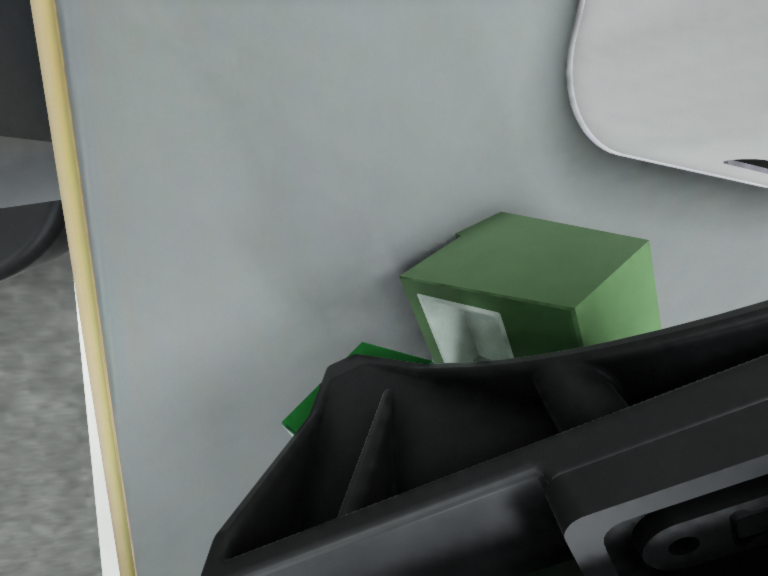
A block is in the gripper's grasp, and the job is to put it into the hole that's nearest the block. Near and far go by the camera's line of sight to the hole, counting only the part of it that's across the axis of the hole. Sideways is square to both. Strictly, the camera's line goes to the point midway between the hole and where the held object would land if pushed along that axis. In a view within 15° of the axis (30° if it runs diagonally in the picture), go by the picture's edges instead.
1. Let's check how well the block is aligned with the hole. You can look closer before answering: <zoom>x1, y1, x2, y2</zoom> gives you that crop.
<zoom>250, 260, 540, 550</zoom>
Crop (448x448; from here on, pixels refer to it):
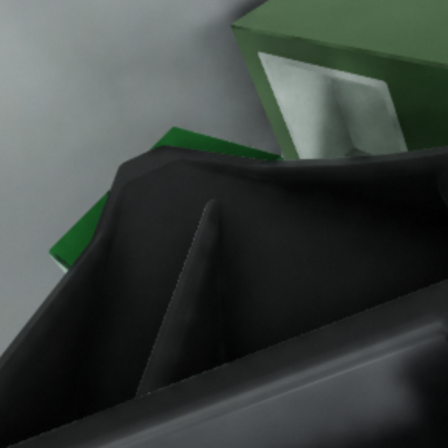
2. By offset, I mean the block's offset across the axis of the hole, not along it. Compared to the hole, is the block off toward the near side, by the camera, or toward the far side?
Toward the far side, 3 mm.
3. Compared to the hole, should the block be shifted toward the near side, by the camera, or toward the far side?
Toward the near side, 3 mm.
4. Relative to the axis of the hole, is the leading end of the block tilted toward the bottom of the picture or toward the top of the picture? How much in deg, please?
up, 10 deg
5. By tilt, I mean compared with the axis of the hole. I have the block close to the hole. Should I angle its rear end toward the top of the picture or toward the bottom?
Top
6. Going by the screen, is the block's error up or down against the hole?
The error is up on the screen.
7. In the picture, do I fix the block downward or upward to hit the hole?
Fix it downward in the picture.
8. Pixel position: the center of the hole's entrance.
(341,143)
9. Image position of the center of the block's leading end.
(262,201)
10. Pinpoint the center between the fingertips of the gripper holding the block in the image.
(188,216)
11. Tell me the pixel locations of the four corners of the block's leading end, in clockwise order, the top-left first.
(173,124), (281,153), (361,286), (247,235)
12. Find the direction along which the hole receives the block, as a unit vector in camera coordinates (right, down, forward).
[0.77, -0.50, 0.40]
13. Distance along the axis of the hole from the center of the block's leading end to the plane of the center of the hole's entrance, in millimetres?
23 mm
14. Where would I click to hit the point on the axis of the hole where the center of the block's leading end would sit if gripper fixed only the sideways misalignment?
(270,203)
